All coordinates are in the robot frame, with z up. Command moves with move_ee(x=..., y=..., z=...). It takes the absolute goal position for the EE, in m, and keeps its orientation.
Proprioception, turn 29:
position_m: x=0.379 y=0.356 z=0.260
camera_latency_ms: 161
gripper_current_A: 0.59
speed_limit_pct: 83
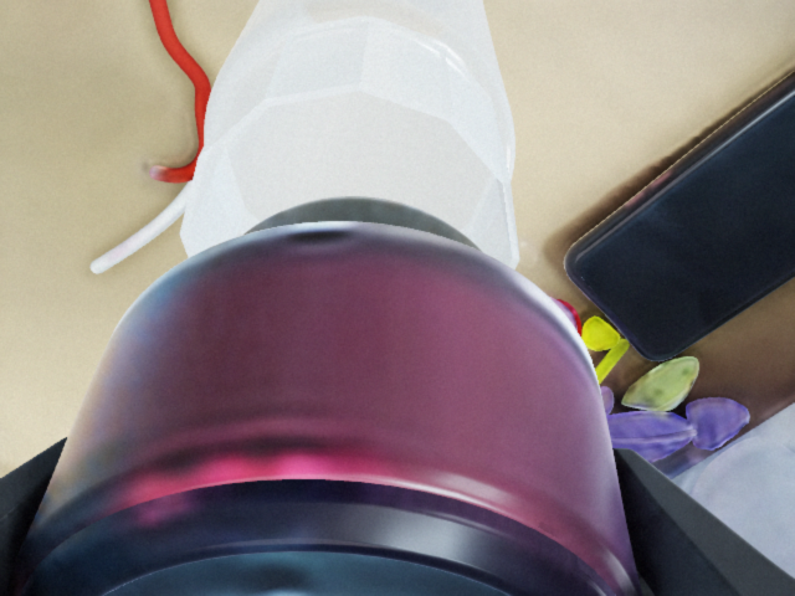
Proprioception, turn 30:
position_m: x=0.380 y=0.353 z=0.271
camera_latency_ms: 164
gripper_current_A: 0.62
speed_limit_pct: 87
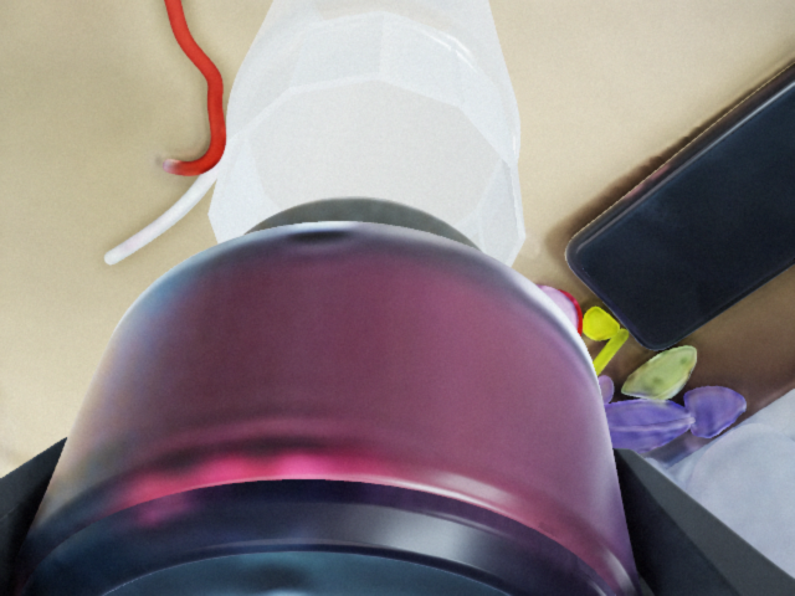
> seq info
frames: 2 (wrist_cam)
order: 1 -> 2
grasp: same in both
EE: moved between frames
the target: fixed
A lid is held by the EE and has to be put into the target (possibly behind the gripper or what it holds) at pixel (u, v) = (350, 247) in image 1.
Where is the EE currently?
x=0.380 y=0.353 z=0.271
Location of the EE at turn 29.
x=0.379 y=0.356 z=0.260
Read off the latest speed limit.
87%
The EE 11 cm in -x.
move_ee(x=0.270, y=0.353, z=0.271)
